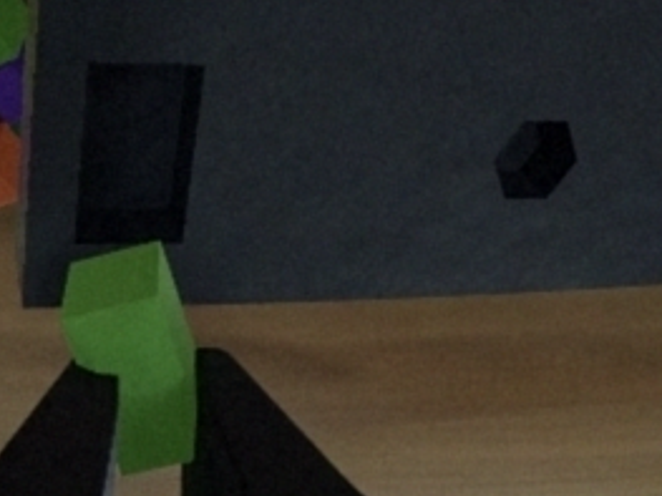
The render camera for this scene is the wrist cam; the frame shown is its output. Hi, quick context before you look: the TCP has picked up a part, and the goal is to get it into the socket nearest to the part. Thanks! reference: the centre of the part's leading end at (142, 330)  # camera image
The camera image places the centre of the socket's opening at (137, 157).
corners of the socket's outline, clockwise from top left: (87, 61), (205, 64), (182, 243), (73, 244)
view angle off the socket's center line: 28°
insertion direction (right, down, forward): [-0.20, -0.45, 0.87]
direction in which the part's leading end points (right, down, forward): [0.01, -0.38, 0.93]
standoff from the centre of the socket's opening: 13.5 mm
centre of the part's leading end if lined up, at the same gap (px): (164, 229)
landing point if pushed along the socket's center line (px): (118, 251)
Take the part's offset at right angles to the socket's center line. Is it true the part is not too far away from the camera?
No
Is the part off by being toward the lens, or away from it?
Away from the lens, 9.3 mm.
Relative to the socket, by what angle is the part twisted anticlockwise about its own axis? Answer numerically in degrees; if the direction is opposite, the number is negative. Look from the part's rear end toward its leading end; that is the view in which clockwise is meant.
+22
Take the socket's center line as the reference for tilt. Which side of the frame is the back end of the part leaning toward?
Left
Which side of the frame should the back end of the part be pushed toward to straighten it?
Right
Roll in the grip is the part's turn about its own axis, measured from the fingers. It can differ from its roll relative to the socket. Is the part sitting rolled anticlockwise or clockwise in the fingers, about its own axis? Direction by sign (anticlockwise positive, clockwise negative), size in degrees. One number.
+21
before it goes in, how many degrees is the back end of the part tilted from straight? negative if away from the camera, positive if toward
+8°
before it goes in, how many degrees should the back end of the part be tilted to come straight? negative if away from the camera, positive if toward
-8°
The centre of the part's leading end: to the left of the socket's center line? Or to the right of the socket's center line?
left
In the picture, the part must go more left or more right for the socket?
More right
